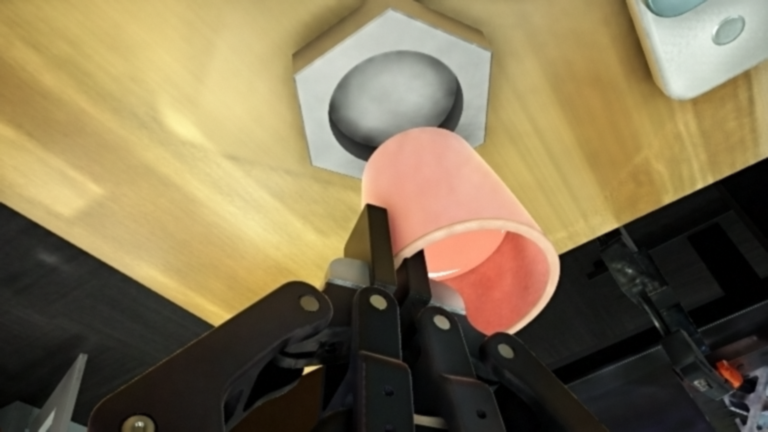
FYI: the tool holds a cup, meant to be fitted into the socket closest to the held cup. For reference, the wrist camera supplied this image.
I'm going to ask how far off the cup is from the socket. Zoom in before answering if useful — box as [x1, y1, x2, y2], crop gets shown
[240, 0, 640, 400]
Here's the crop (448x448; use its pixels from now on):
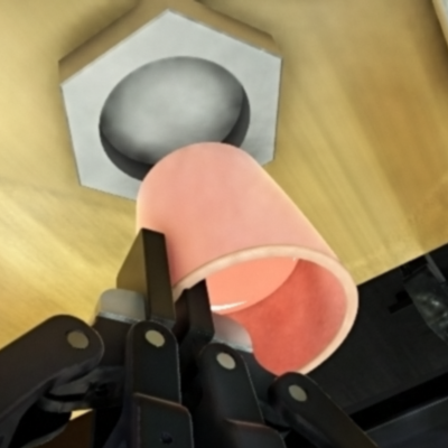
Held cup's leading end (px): (199,196)
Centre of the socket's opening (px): (175,125)
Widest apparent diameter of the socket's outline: 153 px
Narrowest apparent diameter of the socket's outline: 126 px
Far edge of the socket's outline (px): (190,181)
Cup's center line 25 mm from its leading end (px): (217,239)
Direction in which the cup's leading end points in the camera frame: [-0.18, -0.64, 0.74]
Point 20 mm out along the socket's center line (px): (184,159)
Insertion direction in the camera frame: [-0.13, -0.70, 0.70]
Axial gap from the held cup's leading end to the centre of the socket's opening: 17 mm
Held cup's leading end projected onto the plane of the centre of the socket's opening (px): (192,166)
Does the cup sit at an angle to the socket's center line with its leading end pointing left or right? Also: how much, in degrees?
4° left
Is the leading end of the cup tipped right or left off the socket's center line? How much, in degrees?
4° left
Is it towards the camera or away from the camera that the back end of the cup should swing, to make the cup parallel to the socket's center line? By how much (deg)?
4° away
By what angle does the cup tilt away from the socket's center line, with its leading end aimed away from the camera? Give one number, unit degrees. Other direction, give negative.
4
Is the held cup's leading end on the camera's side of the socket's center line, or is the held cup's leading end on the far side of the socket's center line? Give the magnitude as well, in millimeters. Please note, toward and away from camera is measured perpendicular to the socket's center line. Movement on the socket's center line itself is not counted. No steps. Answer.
20 mm to the far side
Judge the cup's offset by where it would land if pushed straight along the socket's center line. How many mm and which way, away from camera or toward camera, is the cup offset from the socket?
20 mm away from the camera.
